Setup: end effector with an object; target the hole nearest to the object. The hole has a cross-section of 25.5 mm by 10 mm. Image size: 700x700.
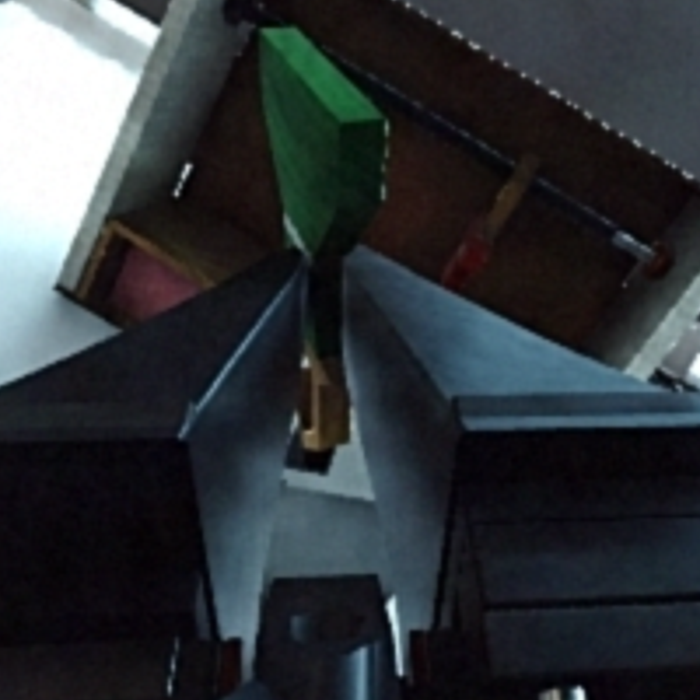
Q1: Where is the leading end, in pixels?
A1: (318, 444)

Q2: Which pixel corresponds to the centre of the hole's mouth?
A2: (319, 427)

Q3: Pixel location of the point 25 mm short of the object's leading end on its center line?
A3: (317, 360)

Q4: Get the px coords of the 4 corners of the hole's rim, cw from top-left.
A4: (313, 388), (351, 395), (326, 470), (283, 462)

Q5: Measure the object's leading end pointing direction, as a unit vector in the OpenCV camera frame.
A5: [-0.05, 0.81, 0.58]

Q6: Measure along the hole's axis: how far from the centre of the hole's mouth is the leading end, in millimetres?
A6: 6 mm

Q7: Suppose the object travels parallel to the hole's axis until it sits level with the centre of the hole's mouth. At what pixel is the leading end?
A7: (319, 462)

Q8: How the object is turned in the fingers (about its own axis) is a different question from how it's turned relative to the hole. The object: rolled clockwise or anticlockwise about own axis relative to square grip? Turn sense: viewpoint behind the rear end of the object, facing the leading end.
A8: Anticlockwise

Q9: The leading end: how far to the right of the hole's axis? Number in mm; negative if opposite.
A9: 0

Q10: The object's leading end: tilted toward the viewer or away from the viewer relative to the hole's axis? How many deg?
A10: 1° away

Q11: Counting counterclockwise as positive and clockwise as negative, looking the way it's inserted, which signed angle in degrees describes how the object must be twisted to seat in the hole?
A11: -33°

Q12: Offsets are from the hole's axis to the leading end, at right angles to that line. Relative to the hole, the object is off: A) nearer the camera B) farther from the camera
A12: A

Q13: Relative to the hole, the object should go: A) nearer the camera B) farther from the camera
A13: B
